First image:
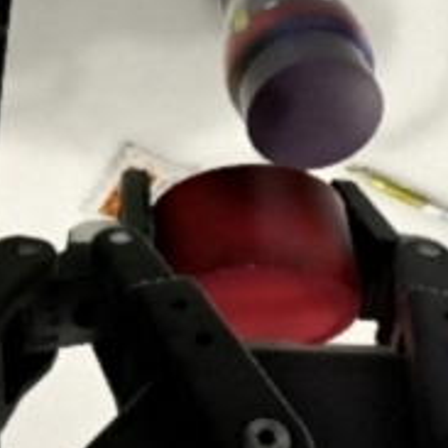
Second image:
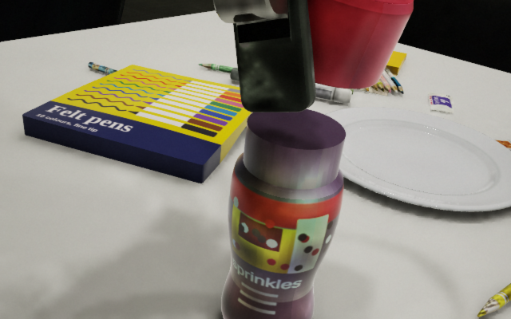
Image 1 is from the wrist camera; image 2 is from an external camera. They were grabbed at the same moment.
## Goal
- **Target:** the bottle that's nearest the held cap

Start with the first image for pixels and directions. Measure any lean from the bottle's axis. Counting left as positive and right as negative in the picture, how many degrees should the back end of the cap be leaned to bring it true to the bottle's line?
-5°
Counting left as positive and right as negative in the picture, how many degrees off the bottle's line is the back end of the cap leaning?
5°
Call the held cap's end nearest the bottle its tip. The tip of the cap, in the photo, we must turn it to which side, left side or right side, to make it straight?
left
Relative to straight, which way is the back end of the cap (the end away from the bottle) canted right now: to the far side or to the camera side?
Far side
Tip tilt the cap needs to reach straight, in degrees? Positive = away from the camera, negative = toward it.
+11°
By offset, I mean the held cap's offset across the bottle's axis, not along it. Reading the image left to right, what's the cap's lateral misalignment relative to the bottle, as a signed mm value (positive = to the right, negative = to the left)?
-27 mm
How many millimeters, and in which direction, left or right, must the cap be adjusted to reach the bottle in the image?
27 mm, right
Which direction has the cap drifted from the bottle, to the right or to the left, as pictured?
It has drifted to the left.
